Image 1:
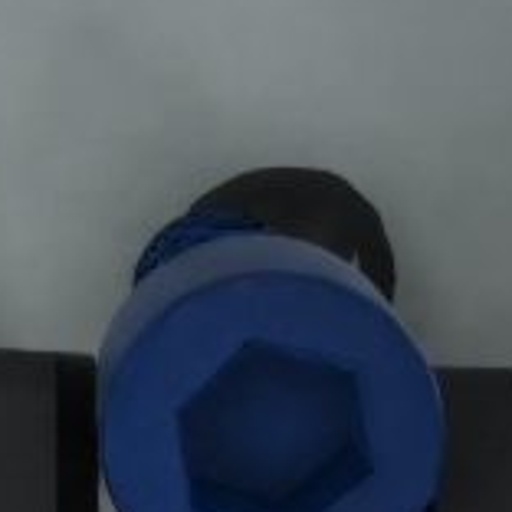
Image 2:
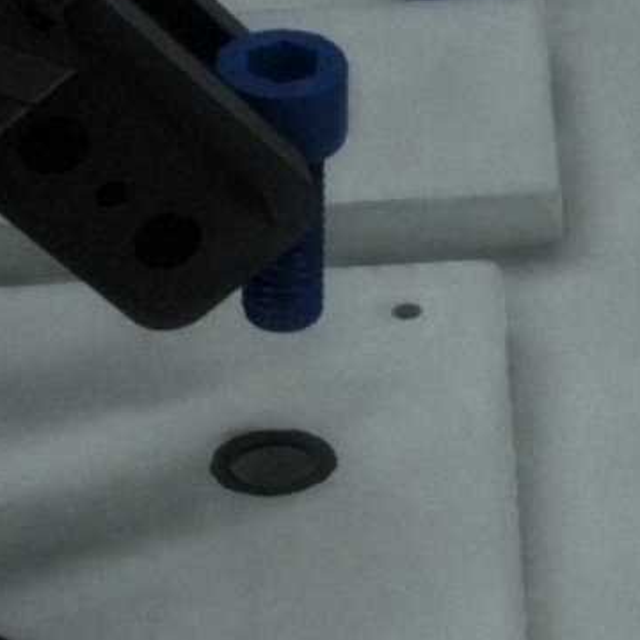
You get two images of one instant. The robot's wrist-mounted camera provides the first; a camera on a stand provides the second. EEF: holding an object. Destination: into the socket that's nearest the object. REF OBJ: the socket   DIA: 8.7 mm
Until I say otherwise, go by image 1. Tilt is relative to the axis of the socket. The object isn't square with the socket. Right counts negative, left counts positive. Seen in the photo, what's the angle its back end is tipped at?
-5°
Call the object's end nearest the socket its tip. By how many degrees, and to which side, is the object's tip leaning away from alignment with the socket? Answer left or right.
5 degrees, left
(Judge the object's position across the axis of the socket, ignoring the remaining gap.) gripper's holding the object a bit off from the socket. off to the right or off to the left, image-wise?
to the left
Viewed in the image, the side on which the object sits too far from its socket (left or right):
Left
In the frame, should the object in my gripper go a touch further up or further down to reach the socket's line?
down
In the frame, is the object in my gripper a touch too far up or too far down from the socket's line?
up
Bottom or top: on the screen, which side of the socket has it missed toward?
top
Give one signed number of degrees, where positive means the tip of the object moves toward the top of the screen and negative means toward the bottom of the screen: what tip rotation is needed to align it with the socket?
3
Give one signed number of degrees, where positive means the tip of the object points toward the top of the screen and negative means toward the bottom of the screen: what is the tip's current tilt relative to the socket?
-3
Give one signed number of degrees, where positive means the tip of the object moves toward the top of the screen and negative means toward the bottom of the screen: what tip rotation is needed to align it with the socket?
3
